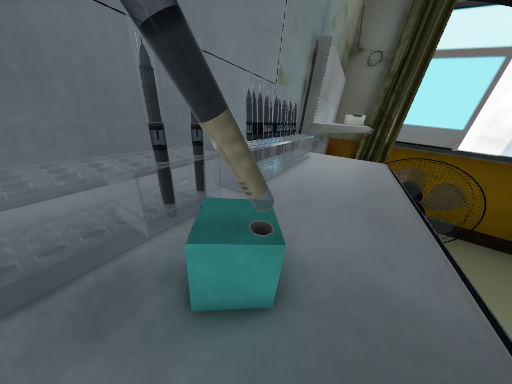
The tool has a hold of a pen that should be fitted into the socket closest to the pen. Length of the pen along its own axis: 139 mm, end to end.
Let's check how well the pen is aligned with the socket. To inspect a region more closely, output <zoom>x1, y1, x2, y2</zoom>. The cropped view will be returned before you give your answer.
<zoom>170, 130, 310, 270</zoom>
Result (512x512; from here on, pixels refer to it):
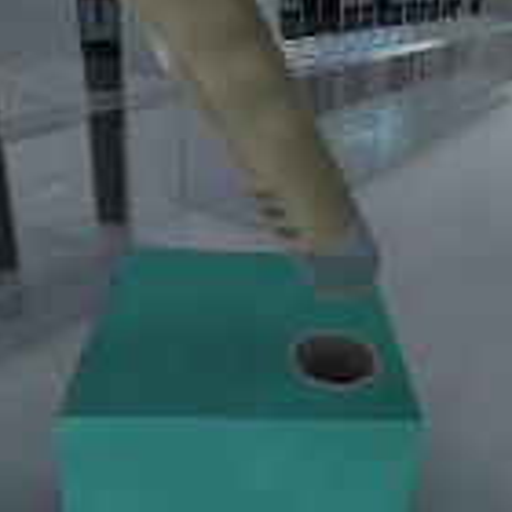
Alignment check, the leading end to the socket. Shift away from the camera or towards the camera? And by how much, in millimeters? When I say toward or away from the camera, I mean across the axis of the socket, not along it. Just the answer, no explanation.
Towards, 0.6 mm
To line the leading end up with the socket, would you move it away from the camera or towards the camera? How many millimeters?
Towards, 0.6 mm
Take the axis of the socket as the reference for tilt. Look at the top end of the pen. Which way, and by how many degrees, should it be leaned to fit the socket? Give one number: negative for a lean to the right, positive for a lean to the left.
-25°
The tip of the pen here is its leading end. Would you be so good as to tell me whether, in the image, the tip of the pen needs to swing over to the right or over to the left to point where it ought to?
It needs to swing 25° over to the left.
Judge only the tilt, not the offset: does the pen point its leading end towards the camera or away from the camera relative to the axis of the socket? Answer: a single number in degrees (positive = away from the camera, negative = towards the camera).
23
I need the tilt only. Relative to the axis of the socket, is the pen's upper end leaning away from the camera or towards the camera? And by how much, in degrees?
Towards, 23 deg
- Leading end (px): (349, 276)
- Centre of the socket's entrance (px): (335, 356)
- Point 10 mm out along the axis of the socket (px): (344, 291)
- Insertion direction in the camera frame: [-0.10, 0.90, 0.43]
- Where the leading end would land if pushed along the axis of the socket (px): (338, 354)
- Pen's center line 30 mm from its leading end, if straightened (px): (384, 24)
